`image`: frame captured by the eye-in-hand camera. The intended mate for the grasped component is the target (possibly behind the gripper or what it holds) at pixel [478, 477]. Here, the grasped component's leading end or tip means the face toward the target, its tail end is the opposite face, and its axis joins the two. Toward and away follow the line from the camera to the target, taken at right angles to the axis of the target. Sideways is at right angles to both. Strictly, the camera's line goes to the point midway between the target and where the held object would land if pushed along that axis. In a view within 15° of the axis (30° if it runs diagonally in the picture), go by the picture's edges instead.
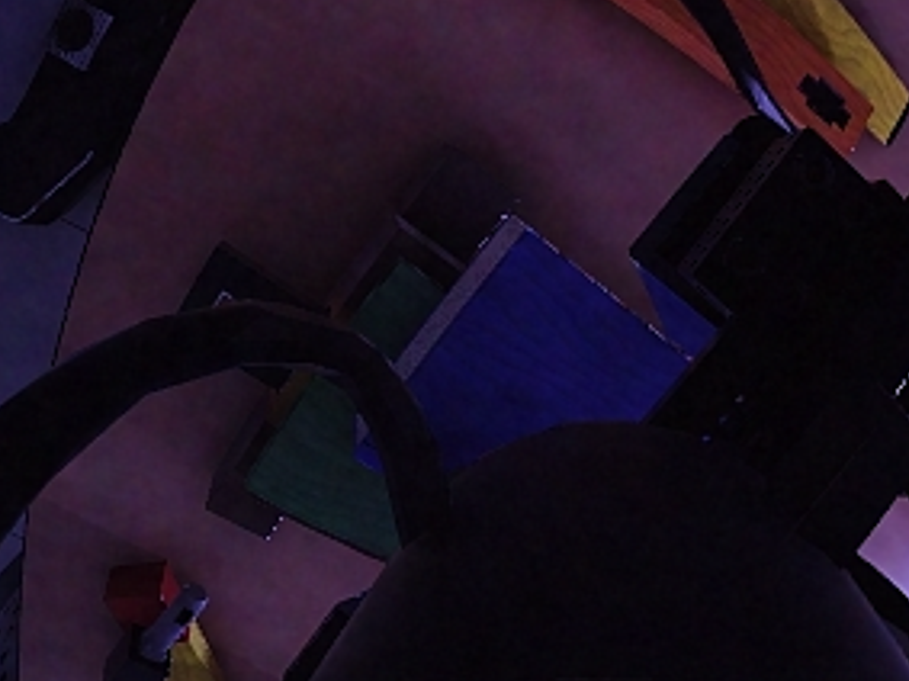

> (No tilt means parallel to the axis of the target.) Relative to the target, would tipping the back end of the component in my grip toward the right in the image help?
Yes

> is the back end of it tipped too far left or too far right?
left

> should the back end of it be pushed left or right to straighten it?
right

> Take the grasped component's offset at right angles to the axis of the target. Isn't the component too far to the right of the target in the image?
Yes

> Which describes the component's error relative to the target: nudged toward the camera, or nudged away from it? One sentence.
It's nudged toward the camera.
